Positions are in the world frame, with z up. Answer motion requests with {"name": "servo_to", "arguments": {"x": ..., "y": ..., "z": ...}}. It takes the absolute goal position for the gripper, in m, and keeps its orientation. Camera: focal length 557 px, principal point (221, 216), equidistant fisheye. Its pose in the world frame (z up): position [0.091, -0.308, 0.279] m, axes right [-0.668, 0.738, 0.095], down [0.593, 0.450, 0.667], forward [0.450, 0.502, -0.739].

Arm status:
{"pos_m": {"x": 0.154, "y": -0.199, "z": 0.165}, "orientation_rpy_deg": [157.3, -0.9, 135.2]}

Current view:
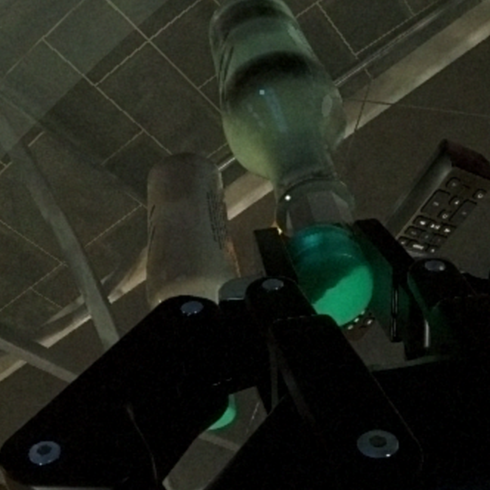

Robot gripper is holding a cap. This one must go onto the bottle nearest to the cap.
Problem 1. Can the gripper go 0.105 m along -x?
{"name": "servo_to", "arguments": {"x": 0.049, "y": -0.199, "z": 0.165}}

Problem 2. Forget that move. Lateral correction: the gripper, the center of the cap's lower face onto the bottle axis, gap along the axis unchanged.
{"name": "servo_to", "arguments": {"x": 0.151, "y": -0.197, "z": 0.165}}

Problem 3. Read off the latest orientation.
[157.3, -0.9, 135.2]
